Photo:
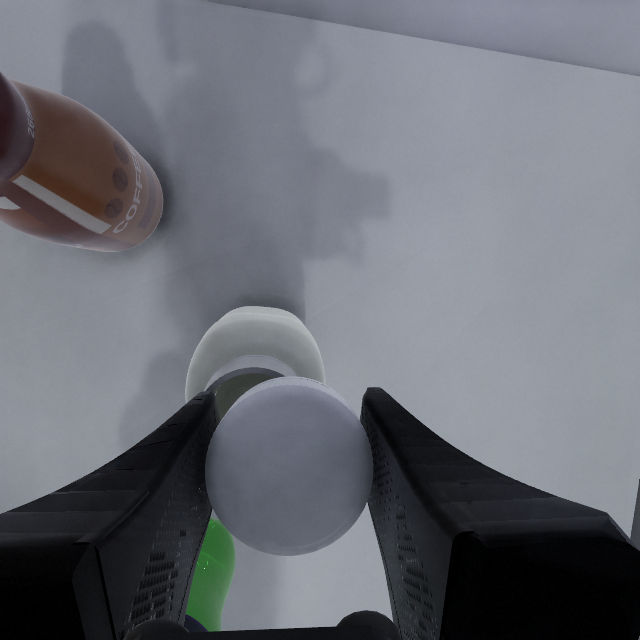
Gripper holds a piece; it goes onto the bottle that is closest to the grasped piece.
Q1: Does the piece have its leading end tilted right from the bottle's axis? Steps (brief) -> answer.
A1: Leading end at [291, 450]
10 mm back along its center line: [290, 461]
If it were straight, that would be at [293, 466]
The difference has a component of 2.8 px left
At about 4.18 px/mm, that's 2.8 / 4.18 = 0.7 mm
Its rear end leans asin(0.7 / 10) = 4° that way, so its leading end points right
=> yes
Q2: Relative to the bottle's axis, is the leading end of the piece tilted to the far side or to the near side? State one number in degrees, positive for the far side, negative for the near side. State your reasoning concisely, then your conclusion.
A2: If it were straight, the piece would be seen about 22° from end-on
It's seen about 15° from end-on
Its rear end leans 22 - 15 = 7° to the near side, so its leading end points to the far side
=> 7
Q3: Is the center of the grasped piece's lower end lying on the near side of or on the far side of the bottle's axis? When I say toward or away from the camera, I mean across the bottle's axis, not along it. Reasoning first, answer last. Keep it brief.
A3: Leading end at [291, 450], bottle at [253, 424]
Gap along the axis ≈ 11.4 mm
Pushed straight on, it lands at [289, 435]
Its miss has a component of 12.5 px to the far side
Scale that way ≈ 3.4 px/mm
Offset = 12.5 / 3.4 = 3.7 mm
=> far side
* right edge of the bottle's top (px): [311, 421]
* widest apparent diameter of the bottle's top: 119 px
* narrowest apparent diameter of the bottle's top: 113 px
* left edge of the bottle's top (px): [192, 427]
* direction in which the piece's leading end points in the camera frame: [-0.05, 0.03, 1.00]
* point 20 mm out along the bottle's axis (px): [250, 451]
